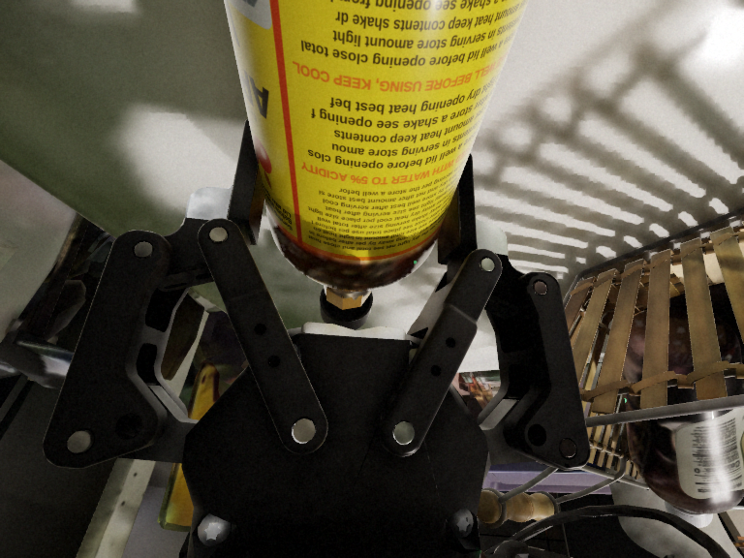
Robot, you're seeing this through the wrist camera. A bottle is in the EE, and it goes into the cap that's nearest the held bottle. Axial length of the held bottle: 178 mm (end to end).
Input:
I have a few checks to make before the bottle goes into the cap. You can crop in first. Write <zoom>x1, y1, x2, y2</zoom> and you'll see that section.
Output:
<zoom>270, 170, 480, 380</zoom>
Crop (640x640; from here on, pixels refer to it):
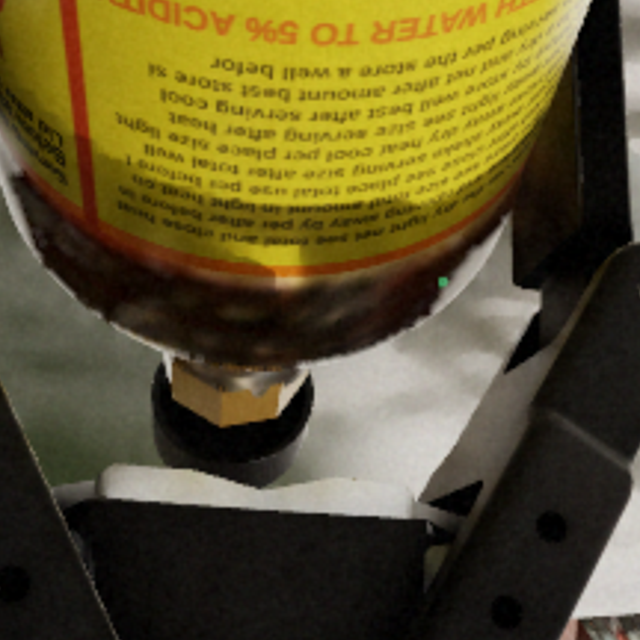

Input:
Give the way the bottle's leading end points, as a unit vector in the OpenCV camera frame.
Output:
[-0.10, 0.54, 0.84]

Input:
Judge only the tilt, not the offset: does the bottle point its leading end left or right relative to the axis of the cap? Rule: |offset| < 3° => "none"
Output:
none

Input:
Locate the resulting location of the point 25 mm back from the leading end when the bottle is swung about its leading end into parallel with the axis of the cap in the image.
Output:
(242, 284)

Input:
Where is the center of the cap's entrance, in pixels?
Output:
(232, 390)

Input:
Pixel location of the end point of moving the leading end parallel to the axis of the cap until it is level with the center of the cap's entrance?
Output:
(231, 397)

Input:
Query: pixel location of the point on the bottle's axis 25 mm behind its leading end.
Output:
(240, 284)

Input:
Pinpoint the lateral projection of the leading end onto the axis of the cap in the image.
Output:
(236, 357)

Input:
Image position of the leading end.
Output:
(234, 365)

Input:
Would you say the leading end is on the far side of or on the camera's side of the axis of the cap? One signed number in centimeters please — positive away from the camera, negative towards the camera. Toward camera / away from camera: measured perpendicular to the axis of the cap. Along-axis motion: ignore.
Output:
-0.16

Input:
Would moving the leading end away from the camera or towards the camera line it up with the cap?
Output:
away
